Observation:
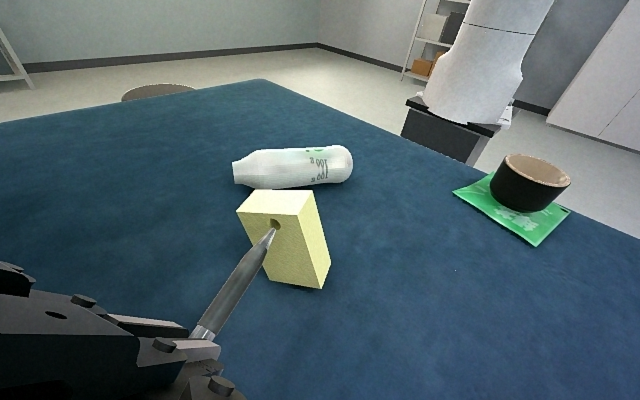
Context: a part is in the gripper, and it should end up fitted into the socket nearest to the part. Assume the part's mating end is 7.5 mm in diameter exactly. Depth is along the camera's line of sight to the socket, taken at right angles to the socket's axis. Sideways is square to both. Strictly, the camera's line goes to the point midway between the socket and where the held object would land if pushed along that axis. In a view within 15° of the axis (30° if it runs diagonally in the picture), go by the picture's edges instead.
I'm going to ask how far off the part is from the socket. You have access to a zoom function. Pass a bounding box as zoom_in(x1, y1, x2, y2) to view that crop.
zoom_in(220, 200, 320, 300)
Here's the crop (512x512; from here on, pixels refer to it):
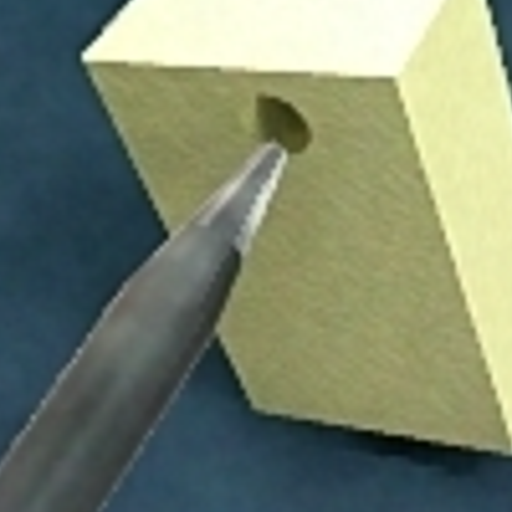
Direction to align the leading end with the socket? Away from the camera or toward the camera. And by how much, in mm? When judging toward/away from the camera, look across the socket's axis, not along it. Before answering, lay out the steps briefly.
Leading end at [275, 150], socket at [274, 124]
Gap along the axis ≈ 5.6 mm
Pushed straight in, it lands at [298, 116]
Its miss has a component of 20.8 px toward the camera
Scale that way ≈ 5.73 px/mm
Offset = 20.8 / 5.73 = 3.6 mm
=> Away, 3.6 mm
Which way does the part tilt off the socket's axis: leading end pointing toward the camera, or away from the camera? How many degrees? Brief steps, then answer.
Leading end at [275, 150]
30 mm back along its center line: [114, 392]
If it were straight, that would be at [122, 378]
The difference has a component of 19.3 px away from the camera
At about 5.24 px/mm, that's 19.3 / 5.24 = 3.7 mm
Its tail end leans asin(3.7 / 30) = 7° that way, so its leading end points toward the camera
=> Toward, 7 degrees
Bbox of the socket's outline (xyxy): [237, 93, 311, 154]
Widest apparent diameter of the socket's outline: 81 px
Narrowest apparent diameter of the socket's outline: 50 px
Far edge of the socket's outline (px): [260, 145]
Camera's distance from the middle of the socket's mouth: 14.7 cm
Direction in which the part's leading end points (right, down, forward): [0.37, -0.66, 0.66]
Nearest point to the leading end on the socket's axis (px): [250, 159]
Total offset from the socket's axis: 4.0 mm
